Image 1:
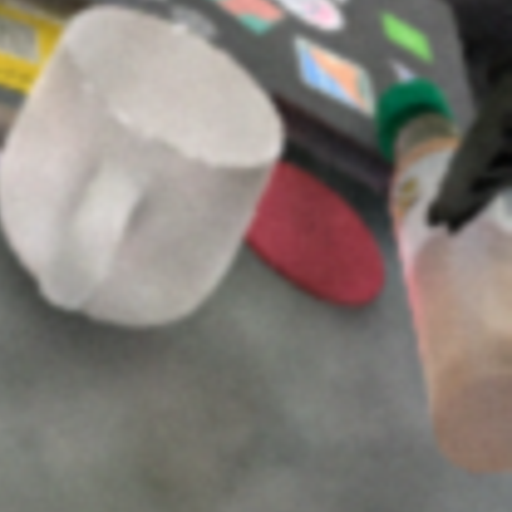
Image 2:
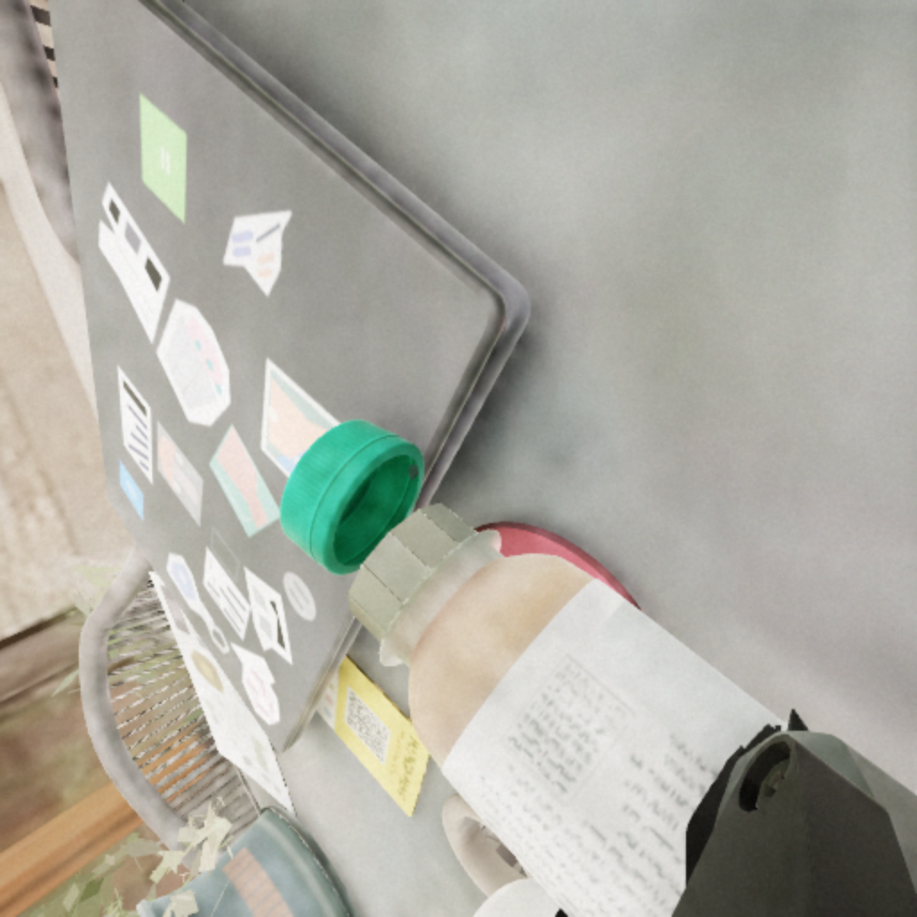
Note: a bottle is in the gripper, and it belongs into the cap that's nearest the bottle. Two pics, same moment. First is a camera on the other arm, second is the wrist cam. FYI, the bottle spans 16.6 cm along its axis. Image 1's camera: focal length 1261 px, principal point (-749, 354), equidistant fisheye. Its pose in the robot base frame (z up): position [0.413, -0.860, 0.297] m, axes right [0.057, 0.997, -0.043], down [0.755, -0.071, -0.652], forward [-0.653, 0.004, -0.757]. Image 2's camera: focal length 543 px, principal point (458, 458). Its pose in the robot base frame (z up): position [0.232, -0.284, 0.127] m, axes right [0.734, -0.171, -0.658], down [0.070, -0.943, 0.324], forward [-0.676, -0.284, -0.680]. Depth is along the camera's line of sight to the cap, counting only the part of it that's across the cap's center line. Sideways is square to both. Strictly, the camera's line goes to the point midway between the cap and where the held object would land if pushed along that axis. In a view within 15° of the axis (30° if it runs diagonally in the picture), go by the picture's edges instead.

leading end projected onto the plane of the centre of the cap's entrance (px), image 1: (423, 123)
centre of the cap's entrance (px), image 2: (379, 510)
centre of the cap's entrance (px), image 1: (417, 136)
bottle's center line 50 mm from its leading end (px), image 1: (451, 217)
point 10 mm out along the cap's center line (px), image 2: (407, 529)
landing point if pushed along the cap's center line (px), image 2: (358, 529)
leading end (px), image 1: (429, 146)
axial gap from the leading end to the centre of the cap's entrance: 15 mm
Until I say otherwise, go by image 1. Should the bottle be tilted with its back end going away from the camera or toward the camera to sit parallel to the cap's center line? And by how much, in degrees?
away, 8°
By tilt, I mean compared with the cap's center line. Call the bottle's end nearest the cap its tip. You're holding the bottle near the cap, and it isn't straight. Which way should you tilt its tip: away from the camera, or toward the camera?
toward
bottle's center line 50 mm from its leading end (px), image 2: (562, 707)
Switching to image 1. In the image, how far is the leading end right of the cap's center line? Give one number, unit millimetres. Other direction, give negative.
5
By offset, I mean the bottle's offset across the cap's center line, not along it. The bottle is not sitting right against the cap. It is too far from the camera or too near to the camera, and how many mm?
Too near to the camera, by 7 mm.
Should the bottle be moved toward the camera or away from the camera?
away from the camera
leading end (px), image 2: (402, 559)
